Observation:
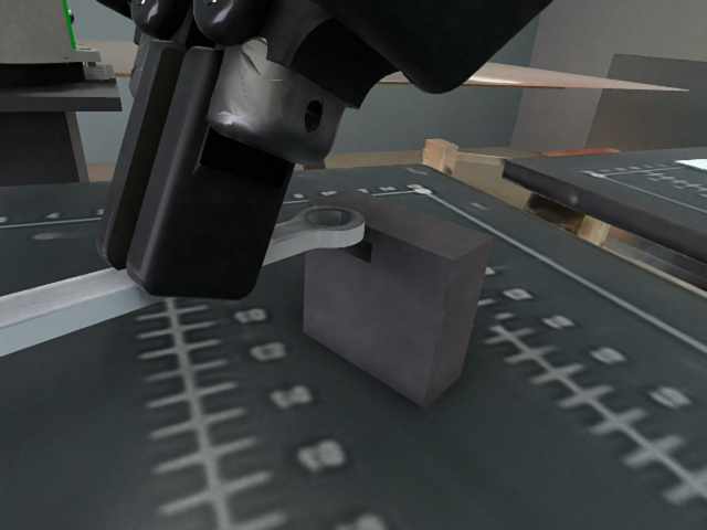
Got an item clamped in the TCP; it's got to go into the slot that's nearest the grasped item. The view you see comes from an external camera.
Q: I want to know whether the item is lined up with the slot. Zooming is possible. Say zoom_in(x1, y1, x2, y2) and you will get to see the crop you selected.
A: zoom_in(270, 120, 450, 300)
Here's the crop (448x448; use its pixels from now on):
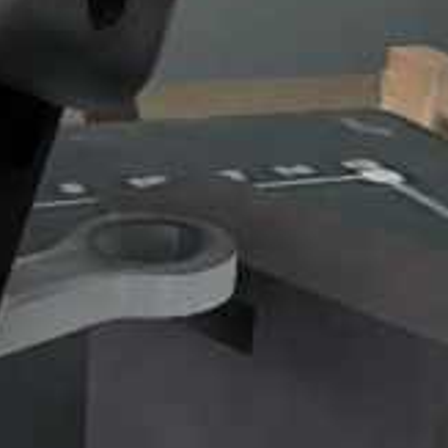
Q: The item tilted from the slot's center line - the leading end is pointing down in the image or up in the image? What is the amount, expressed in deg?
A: down, 2.3°
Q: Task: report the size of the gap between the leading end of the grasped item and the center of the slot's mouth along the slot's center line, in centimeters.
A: 0.2 cm
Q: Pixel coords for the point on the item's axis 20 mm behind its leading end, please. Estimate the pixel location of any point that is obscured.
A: (51,293)
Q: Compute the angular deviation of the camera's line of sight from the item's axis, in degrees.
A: 47.0°
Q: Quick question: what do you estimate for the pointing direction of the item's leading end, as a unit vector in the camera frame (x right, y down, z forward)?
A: [0.70, -0.28, 0.66]
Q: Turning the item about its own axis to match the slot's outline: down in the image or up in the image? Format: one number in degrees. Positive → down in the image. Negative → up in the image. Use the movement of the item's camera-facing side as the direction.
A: +0.6
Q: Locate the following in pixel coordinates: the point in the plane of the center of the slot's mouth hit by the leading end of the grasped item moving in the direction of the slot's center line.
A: (223,240)
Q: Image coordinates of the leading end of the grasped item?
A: (211,244)
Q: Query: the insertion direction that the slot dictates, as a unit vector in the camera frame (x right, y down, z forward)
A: [0.65, -0.31, 0.69]
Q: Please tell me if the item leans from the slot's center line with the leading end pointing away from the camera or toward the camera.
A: toward
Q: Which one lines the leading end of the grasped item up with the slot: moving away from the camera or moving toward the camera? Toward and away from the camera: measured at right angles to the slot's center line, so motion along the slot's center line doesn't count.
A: away
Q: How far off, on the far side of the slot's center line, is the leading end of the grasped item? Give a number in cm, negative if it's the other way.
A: -0.8
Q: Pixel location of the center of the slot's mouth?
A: (189,304)
